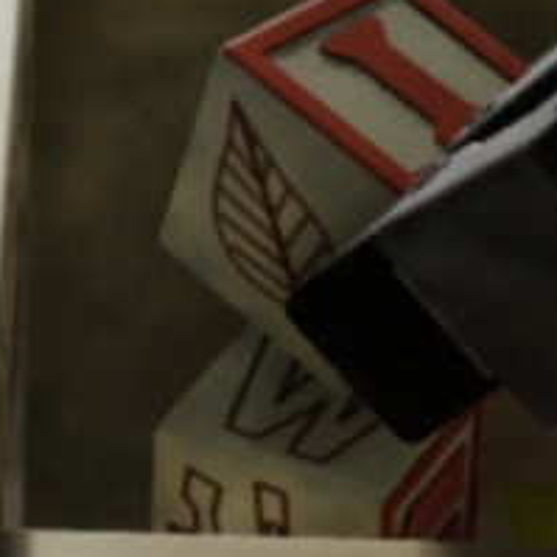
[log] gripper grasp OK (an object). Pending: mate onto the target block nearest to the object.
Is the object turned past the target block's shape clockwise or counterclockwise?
clockwise
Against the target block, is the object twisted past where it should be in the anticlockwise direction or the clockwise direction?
clockwise
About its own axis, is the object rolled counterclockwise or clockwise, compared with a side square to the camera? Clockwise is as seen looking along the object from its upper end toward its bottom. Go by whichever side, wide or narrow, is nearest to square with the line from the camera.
Clockwise
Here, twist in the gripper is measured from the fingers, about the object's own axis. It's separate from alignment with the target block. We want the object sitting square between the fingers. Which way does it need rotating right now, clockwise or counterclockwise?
It needs rotating counterclockwise, by 11.5°.
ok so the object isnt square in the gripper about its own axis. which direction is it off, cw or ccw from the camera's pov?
cw
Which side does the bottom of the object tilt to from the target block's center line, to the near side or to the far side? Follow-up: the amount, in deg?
7.1° to the far side
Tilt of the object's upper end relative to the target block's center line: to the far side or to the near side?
Near side
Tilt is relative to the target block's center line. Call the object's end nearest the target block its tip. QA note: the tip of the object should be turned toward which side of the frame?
Right
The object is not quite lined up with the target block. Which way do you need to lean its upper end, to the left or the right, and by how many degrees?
To the left, 11.9°
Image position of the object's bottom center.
[333, 272]
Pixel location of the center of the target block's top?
[323, 397]
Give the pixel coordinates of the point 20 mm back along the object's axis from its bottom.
[379, 144]
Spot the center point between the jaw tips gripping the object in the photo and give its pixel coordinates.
[441, 277]
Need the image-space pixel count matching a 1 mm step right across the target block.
8.6
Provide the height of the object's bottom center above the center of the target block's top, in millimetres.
17.9
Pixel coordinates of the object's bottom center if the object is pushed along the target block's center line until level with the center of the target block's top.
[325, 398]
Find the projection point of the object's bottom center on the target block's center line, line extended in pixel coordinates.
[332, 271]
